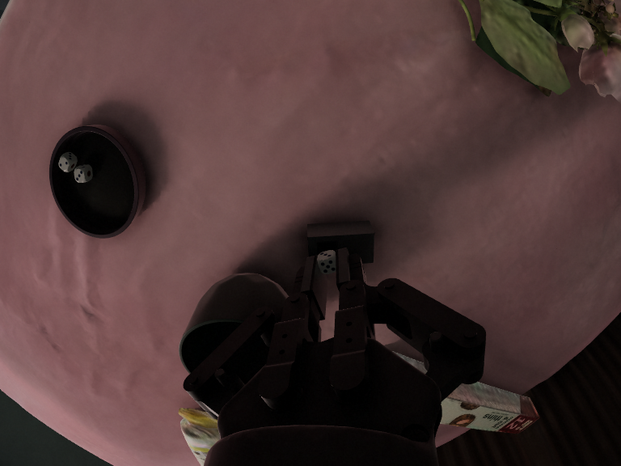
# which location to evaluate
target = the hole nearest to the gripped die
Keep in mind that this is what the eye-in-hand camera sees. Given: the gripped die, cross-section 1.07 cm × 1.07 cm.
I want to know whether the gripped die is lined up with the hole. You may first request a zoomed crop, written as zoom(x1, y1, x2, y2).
zoom(270, 200, 370, 300)
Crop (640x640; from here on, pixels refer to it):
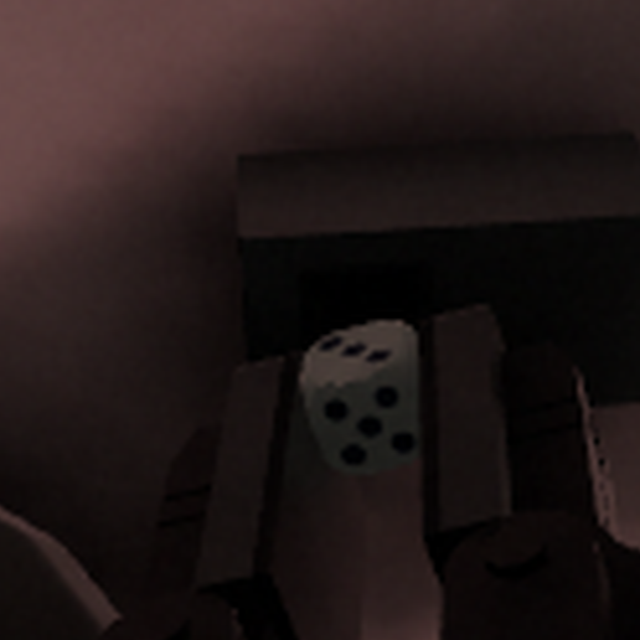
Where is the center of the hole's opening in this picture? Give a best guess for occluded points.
(368, 323)
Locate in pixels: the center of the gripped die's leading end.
(374, 369)
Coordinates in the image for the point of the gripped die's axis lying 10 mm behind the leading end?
(370, 422)
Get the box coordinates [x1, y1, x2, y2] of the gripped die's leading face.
[304, 308, 443, 428]
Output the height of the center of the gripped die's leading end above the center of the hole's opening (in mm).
8.5 mm
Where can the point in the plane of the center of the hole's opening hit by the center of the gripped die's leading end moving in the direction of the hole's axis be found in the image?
(367, 326)
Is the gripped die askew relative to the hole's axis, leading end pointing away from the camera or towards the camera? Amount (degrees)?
away, 2°
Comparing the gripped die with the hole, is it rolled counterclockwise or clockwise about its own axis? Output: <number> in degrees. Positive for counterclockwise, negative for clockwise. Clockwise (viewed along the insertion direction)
+17
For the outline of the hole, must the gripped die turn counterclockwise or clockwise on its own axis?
clockwise
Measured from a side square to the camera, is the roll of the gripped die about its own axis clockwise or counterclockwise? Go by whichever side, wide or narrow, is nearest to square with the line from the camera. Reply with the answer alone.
counterclockwise
